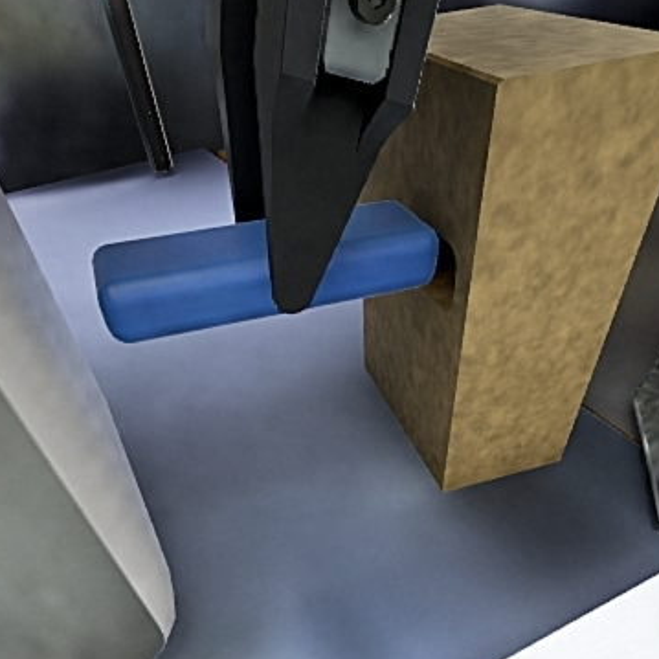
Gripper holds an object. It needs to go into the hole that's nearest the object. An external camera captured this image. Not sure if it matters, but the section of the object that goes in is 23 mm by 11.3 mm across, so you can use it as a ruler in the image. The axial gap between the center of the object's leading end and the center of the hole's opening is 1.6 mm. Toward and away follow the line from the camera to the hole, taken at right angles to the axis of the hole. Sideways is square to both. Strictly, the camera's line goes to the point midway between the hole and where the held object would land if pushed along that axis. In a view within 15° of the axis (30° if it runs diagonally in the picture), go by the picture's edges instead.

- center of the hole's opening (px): [430, 263]
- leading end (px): [419, 240]
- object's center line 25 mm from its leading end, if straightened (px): [309, 263]
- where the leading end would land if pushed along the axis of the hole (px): [426, 238]

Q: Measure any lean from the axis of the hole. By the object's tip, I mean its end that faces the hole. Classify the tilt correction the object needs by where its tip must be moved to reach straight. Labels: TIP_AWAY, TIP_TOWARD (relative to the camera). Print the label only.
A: TIP_TOWARD

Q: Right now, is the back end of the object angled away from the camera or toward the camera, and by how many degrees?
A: Toward the camera, 5 degrees

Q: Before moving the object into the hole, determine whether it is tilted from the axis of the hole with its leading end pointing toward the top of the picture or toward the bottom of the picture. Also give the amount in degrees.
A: 2 degrees down

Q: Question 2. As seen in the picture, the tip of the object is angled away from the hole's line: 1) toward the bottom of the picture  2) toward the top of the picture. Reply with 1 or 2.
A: 1

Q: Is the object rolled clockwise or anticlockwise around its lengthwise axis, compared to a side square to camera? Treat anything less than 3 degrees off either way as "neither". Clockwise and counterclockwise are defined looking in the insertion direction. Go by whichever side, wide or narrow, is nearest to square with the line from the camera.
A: clockwise
